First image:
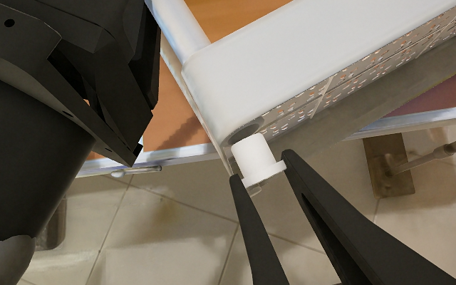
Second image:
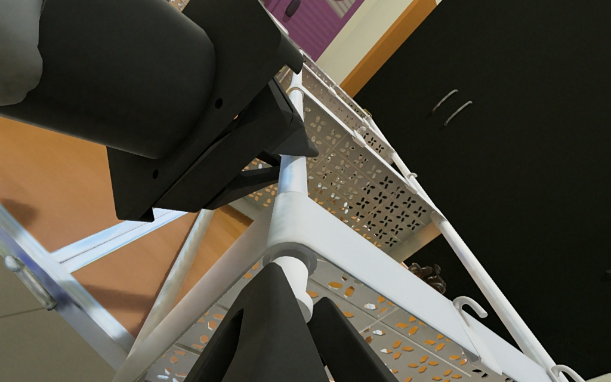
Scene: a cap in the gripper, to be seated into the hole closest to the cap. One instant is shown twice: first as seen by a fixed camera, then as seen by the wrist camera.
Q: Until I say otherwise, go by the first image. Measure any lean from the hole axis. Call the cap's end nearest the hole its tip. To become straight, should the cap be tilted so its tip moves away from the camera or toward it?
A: It should be tilted so its tip moves away from the camera.
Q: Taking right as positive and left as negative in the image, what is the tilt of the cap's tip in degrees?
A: 5°
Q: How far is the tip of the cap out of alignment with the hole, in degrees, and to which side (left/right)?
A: 5 degrees, right
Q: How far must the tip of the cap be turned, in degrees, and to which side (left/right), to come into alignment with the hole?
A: 5 degrees, left
